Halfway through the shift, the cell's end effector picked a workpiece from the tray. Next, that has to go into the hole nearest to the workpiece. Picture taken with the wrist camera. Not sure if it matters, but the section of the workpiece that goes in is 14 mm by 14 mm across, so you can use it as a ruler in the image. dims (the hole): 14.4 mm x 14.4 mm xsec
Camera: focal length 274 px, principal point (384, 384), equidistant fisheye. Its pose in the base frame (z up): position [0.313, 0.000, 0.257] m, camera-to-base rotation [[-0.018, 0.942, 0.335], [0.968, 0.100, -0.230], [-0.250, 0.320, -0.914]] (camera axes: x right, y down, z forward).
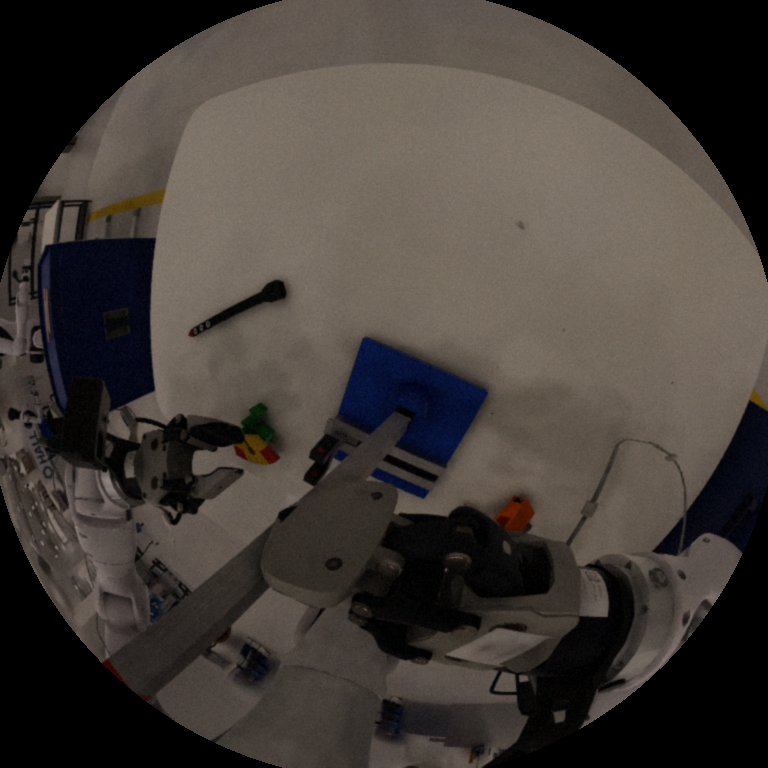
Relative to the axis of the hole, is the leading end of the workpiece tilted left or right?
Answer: right

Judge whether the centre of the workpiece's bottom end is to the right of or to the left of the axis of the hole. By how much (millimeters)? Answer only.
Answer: 0 mm

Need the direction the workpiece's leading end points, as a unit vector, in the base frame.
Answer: [0.05, 0.15, -0.99]

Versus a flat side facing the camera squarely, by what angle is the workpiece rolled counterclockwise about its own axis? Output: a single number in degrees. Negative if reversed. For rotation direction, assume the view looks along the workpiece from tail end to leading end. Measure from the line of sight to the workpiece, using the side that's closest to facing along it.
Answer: 21

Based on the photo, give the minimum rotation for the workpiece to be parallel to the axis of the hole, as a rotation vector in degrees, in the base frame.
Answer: [-9, 3, 0]
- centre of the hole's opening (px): (402, 416)
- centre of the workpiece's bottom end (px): (400, 421)
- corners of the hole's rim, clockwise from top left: (397, 405), (414, 413), (407, 427), (391, 420)
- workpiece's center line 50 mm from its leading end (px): (374, 450)
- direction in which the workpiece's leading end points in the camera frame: [0.39, -0.25, 0.88]
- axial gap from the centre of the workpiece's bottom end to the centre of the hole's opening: 10 mm
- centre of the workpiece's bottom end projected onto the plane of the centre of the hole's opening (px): (402, 416)
